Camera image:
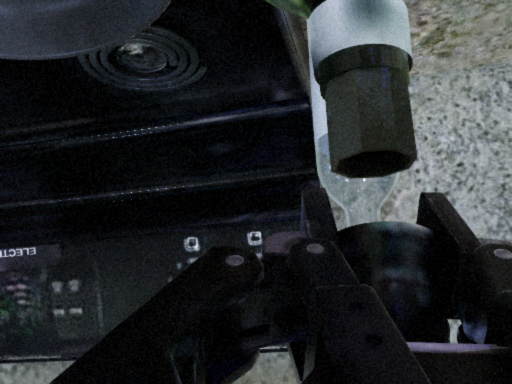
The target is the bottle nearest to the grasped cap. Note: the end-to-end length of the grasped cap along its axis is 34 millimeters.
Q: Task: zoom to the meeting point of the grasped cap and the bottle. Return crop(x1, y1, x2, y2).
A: crop(232, 100, 512, 380)
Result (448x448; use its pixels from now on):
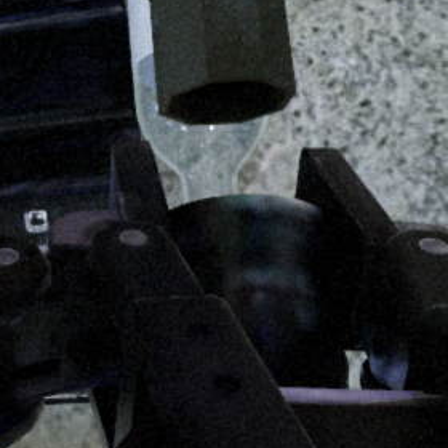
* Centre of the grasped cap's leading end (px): (237, 229)
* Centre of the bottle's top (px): (225, 103)
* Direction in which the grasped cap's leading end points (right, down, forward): [0.02, -0.89, 0.46]
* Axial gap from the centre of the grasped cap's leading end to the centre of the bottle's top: 23.9 mm
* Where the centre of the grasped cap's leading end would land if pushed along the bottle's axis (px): (224, 103)
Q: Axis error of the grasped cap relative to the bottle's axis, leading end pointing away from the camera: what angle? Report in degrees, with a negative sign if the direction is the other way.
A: 10.0
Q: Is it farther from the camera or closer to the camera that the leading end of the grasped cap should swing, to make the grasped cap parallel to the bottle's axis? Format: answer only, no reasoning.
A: Closer
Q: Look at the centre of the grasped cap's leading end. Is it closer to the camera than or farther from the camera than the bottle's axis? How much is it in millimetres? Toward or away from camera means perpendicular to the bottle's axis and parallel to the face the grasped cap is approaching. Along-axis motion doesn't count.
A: 0.0 mm
